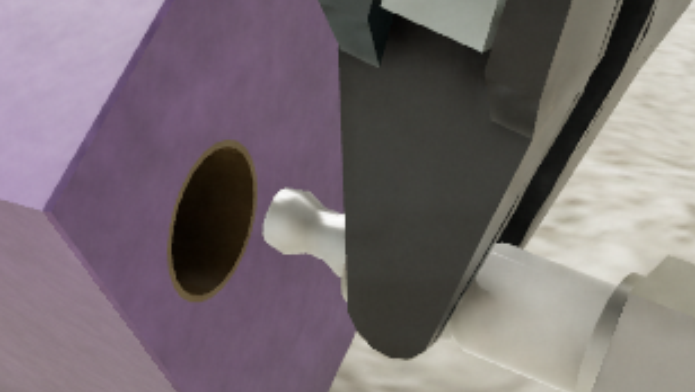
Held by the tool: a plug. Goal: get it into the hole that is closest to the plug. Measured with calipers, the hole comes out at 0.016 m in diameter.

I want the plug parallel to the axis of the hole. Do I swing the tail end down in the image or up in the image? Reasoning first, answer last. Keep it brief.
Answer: Leading end at [279, 215]
30 mm back along its center line: [566, 328]
If it were straight, that would be at [575, 293]
The difference has a component of 36.7 px down in the image
At about 11.39 px/mm, that's 36.7 / 11.39 = 3.2 mm
Its tail end leans asin(3.2 / 30) = 6° that way, so its leading end points up in the image
So: up
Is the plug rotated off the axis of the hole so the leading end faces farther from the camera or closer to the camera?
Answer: closer
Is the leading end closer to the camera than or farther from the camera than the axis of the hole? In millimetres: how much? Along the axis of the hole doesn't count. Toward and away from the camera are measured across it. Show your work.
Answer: Leading end at [279, 215], hole at [214, 221]
Gap along the axis ≈ 13.7 mm
Pushed straight in, it lands at [158, 184]
Its miss has a component of 63.3 px closer to the camera
Scale that way ≈ 4.92 px/mm
Offset = 63.3 / 4.92 = 12.9 mm
So: closer, 12.9 mm
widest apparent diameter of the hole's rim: 153 px
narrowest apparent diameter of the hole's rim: 74 px
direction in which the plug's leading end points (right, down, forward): [-0.86, -0.32, 0.40]
